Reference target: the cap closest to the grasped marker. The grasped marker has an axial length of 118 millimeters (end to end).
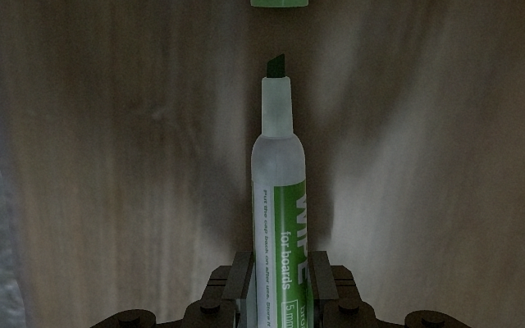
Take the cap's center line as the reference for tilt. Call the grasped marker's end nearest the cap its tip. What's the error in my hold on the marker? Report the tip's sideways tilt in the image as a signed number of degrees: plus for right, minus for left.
-2°
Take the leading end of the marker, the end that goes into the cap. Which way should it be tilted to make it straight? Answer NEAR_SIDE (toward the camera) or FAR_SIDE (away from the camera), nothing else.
NEAR_SIDE
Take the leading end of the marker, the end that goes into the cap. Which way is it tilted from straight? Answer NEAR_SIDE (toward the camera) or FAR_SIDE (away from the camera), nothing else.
FAR_SIDE
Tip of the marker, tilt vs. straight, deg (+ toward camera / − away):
-6°
